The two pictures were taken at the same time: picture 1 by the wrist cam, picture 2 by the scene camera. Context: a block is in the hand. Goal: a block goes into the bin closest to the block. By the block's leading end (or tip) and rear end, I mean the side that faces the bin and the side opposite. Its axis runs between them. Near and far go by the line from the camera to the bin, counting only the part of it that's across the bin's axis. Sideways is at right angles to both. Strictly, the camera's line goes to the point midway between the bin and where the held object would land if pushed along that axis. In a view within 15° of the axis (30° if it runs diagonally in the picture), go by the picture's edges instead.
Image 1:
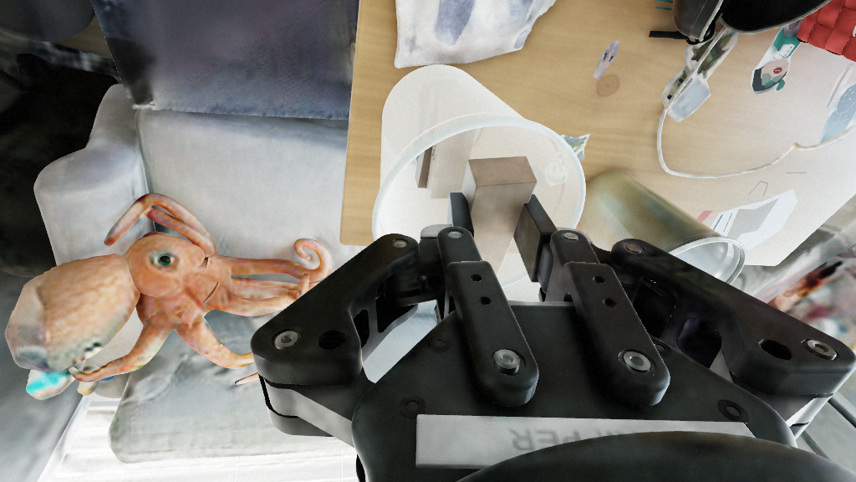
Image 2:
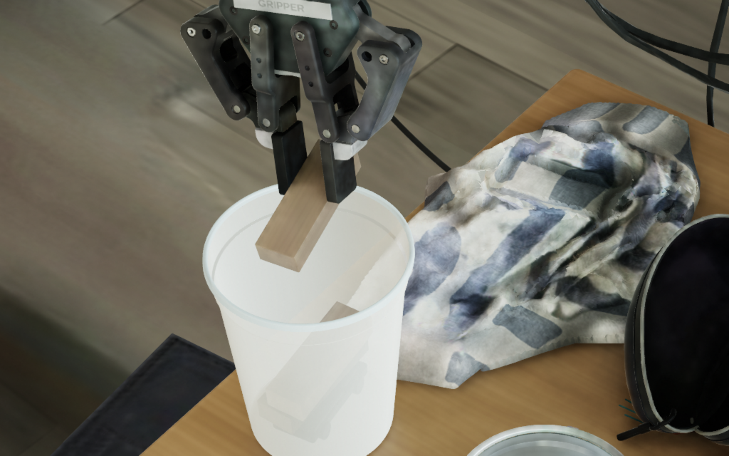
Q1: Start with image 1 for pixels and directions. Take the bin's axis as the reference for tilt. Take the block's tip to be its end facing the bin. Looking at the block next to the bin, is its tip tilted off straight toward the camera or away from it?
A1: Its tip is tilted off toward the camera.
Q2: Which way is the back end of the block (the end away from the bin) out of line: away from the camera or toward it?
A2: Away from the camera
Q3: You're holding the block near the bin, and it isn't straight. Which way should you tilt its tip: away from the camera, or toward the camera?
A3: away
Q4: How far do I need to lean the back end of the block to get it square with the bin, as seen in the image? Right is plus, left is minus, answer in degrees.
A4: 6.0°
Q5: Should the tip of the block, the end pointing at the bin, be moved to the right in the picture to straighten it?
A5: No
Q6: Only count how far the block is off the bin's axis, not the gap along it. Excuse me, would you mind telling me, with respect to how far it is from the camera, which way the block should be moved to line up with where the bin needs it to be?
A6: Farther from the camera
